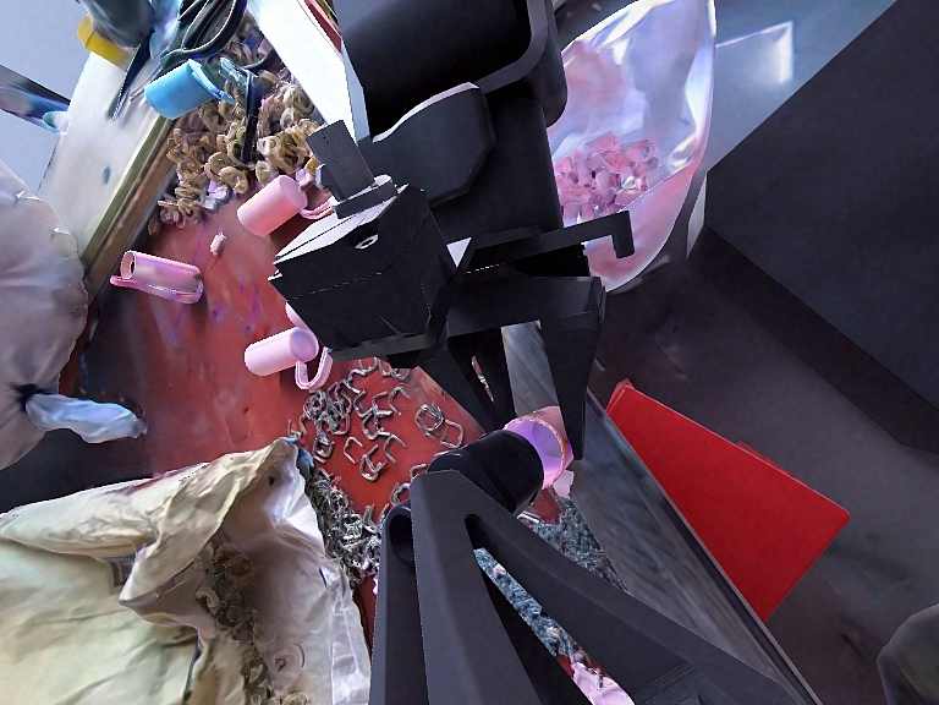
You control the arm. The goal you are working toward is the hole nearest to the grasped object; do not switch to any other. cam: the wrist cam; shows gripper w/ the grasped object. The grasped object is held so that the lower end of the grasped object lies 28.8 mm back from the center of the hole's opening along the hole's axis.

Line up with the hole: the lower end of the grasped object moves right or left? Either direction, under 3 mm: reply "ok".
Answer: ok

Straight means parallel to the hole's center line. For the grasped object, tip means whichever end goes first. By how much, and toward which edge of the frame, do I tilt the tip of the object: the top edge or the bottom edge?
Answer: 5.0° toward the bottom edge

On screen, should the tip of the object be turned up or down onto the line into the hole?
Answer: down

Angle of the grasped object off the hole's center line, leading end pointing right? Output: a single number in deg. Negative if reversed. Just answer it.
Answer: 8.4

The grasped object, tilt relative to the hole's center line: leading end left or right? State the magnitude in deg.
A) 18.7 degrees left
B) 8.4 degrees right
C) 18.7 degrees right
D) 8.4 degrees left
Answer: B

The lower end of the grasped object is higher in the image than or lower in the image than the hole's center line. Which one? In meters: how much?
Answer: Higher, 0.0006 m

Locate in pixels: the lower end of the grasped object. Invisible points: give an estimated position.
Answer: (508, 467)

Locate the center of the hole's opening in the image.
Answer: (529, 452)

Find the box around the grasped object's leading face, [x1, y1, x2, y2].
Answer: [476, 429, 544, 506]

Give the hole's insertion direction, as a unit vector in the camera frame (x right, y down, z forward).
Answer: [0.42, 0.06, 0.90]

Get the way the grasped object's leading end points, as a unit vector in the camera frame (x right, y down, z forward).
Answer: [0.55, -0.03, 0.84]

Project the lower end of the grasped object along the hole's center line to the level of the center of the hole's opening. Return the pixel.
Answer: (530, 451)

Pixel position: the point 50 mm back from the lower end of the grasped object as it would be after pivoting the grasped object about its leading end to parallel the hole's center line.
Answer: (438, 519)
